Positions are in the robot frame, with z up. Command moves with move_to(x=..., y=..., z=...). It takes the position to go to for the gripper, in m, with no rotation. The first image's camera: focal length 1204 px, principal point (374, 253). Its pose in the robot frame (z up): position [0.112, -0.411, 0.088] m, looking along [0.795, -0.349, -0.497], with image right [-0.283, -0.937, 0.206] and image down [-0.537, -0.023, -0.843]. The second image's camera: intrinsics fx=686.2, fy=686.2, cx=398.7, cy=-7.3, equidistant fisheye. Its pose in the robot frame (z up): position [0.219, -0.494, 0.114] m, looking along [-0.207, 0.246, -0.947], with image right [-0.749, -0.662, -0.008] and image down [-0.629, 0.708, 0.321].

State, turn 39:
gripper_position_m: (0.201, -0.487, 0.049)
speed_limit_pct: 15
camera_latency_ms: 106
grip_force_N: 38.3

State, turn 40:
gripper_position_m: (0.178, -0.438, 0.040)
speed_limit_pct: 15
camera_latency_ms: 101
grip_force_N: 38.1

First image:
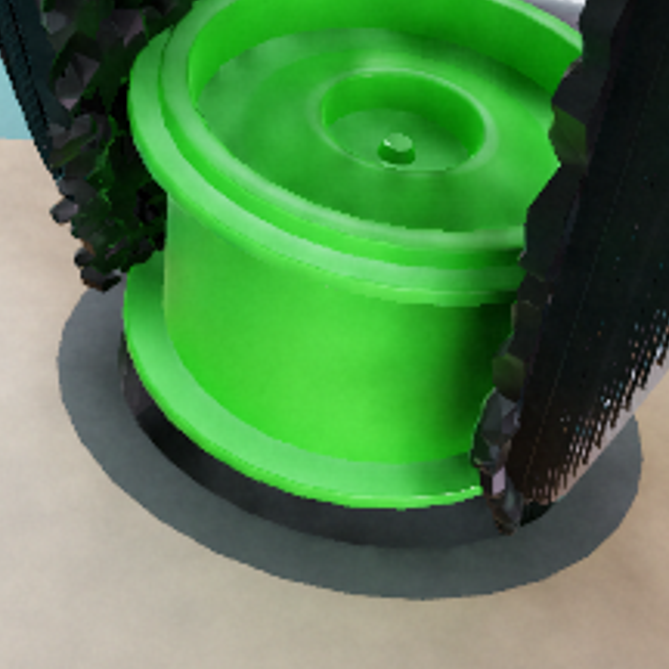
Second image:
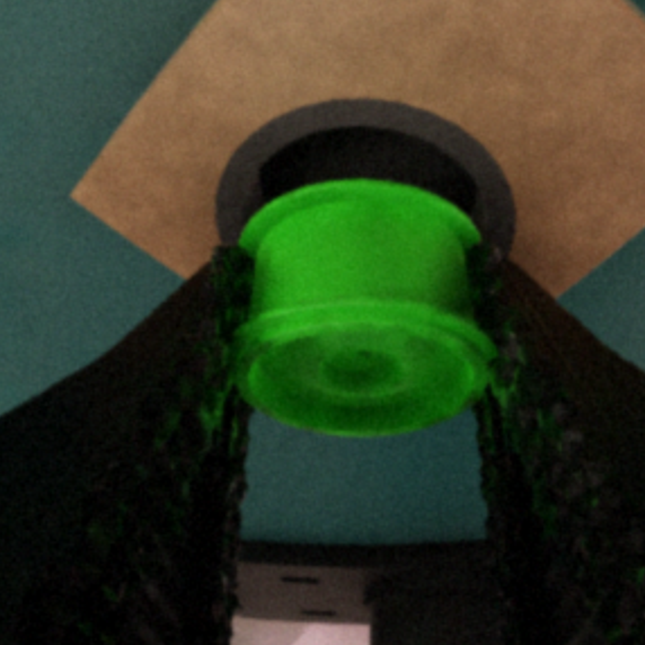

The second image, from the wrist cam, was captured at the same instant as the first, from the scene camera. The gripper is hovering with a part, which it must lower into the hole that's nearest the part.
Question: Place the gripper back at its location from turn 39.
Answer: move_to(x=0.201, y=-0.487, z=0.049)
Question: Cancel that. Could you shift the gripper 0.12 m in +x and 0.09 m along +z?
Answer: move_to(x=0.298, y=-0.438, z=0.130)
